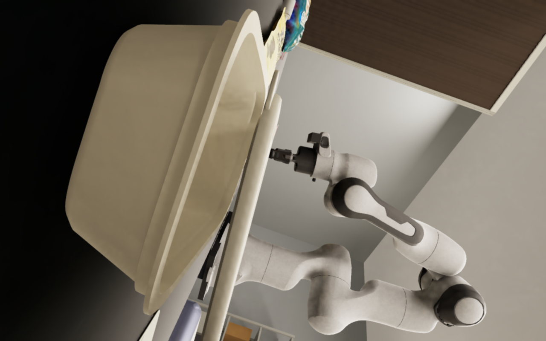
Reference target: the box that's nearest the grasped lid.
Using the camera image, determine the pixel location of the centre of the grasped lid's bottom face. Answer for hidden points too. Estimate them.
(244, 203)
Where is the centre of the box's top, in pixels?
(232, 160)
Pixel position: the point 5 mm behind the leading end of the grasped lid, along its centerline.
(252, 205)
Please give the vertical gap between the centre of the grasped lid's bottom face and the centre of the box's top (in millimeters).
15.5 mm
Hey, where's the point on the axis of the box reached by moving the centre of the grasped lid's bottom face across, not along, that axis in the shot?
(257, 168)
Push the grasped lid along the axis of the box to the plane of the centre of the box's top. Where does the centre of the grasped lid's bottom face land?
(221, 195)
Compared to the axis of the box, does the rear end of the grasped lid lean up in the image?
yes
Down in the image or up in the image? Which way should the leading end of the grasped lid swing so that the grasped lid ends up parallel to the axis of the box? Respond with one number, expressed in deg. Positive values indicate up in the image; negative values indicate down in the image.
5
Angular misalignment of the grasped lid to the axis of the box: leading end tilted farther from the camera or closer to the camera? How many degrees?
0°
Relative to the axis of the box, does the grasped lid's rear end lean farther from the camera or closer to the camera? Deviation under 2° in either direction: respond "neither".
neither
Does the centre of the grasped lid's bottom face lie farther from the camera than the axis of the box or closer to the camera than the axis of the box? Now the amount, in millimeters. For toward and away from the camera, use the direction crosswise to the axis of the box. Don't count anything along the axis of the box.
Unclear from this view: probably between 3.0 mm farther and 21.0 mm farther. A closer look or another angle would help.
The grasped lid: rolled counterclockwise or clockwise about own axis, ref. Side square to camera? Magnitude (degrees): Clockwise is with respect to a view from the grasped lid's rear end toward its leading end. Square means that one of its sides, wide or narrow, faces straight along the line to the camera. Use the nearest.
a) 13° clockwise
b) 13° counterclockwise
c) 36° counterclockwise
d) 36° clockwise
b
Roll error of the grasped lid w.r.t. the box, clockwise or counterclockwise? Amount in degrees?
counterclockwise, 2°
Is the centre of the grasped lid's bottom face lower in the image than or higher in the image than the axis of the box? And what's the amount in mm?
lower, 22.7 mm
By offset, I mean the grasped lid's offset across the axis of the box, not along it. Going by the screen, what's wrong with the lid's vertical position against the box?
It's low
